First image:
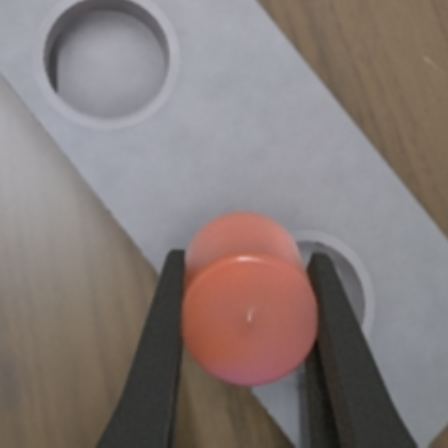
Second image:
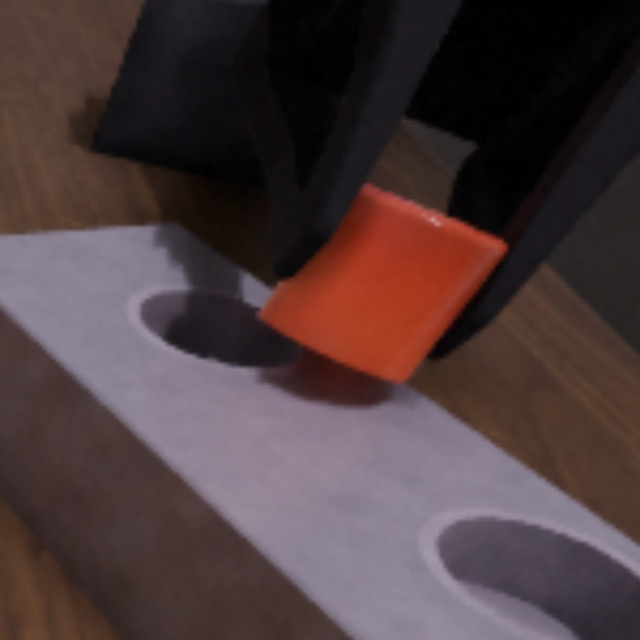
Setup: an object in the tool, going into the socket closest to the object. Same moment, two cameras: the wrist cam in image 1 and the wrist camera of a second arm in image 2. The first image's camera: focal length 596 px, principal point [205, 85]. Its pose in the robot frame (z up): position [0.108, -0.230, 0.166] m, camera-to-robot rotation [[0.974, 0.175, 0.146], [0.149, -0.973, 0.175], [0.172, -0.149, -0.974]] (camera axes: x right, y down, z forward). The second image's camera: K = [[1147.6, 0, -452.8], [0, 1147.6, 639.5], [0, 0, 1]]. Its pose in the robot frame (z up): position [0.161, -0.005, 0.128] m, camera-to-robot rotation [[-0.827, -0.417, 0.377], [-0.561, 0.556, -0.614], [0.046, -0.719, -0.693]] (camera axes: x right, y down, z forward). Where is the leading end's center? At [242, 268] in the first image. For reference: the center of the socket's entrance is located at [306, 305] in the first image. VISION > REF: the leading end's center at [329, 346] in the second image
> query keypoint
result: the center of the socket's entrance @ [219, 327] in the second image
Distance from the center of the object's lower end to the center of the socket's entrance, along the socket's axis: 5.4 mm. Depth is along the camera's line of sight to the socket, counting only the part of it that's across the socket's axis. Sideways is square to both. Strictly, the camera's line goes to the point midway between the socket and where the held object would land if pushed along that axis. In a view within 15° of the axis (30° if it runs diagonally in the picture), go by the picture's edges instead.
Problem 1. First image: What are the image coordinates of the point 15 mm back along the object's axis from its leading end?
[246, 297]
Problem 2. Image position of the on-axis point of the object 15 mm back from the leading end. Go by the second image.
[387, 269]
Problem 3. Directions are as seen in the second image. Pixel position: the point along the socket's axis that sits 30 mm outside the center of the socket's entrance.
[295, 175]
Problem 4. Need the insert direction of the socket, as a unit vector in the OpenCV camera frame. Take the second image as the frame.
[-0.05, 0.72, 0.69]
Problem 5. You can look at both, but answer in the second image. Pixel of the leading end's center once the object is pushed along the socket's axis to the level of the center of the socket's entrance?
[314, 372]
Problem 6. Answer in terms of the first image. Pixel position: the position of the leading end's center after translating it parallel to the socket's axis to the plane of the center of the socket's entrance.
[237, 265]
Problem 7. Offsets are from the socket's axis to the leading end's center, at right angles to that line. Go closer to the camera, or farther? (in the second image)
Farther.
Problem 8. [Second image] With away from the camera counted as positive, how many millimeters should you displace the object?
6.5 mm
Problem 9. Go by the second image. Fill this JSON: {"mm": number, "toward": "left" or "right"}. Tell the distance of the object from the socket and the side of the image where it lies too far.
{"mm": 18.5, "toward": "right"}
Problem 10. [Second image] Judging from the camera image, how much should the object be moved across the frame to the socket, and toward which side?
18.5 mm toward the left
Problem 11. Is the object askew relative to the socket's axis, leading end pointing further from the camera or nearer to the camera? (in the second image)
Nearer
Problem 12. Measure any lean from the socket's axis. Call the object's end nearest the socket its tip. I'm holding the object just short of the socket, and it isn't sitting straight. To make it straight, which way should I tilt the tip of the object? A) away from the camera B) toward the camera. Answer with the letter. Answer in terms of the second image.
A
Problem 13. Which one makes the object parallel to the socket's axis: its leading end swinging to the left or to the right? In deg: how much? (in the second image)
8° right
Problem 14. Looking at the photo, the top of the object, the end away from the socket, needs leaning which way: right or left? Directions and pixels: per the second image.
left
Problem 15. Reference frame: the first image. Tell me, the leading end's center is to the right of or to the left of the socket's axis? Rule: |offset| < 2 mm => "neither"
Left
